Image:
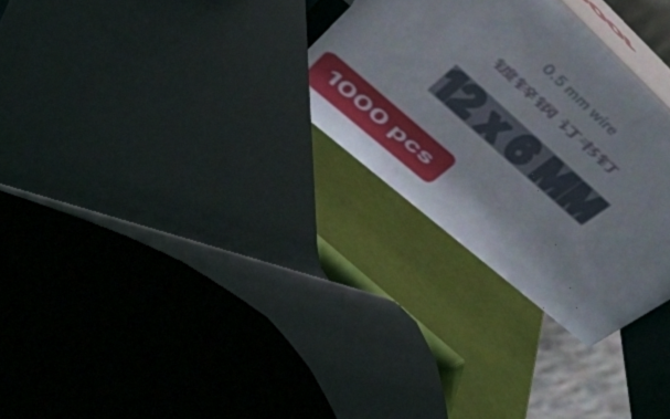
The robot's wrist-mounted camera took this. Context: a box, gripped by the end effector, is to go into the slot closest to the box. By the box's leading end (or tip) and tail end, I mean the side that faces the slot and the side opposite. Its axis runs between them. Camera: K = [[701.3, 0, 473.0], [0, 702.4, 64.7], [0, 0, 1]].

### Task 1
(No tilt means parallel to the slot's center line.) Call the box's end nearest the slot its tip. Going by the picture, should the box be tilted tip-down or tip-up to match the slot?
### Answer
tip-up
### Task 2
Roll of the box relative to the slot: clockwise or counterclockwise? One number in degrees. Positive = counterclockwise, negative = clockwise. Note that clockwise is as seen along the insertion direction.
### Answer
4
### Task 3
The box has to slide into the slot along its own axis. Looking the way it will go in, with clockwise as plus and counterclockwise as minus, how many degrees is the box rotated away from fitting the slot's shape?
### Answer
-4°
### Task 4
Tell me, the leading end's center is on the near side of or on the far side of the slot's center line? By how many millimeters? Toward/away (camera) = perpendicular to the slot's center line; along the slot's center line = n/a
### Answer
Far side, 0.7 mm
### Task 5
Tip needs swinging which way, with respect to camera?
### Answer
Away from the camera.
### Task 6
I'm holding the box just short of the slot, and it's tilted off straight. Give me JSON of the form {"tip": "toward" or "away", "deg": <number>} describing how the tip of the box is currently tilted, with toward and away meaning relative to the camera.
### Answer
{"tip": "toward", "deg": 6}
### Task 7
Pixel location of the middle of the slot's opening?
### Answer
(306, 295)
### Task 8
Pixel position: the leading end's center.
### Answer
(441, 185)
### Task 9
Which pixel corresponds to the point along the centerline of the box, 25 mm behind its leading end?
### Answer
(590, 67)
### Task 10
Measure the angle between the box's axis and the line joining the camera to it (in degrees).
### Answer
59 degrees
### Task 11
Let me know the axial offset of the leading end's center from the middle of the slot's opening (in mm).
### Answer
31.4 mm
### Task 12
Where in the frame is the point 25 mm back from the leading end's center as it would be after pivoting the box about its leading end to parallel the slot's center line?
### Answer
(590, 79)
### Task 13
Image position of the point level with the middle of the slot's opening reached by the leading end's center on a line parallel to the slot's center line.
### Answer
(304, 283)
